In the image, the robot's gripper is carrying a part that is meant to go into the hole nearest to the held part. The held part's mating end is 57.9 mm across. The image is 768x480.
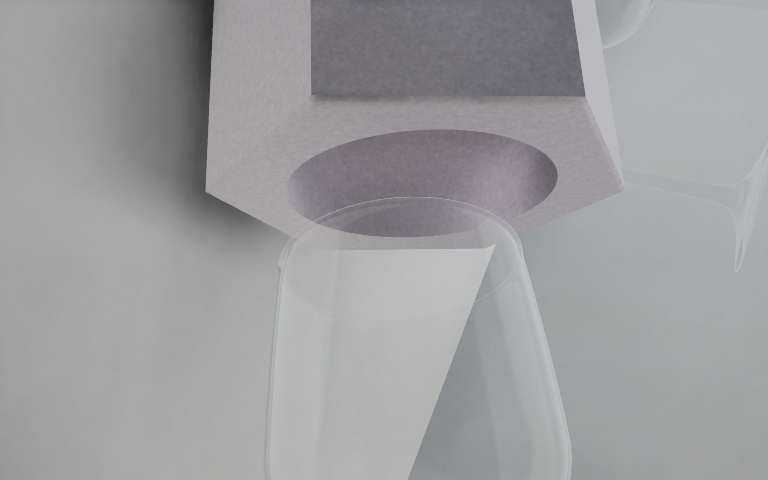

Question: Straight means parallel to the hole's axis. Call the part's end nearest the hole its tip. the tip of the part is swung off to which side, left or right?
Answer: left

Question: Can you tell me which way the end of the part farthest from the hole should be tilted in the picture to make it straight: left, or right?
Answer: Left

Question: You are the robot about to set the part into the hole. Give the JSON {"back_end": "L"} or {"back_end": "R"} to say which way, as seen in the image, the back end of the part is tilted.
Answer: {"back_end": "R"}

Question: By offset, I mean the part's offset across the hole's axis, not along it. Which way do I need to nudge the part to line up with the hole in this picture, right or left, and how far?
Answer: Right, 5.4 mm

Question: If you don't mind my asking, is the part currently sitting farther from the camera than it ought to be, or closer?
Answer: farther

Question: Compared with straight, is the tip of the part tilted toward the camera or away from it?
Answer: The tip is tilted 13° away from the camera.

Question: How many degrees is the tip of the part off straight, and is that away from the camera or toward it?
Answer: 13°, away from the camera

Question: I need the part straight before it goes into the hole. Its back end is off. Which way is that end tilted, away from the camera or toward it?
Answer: Toward the camera.
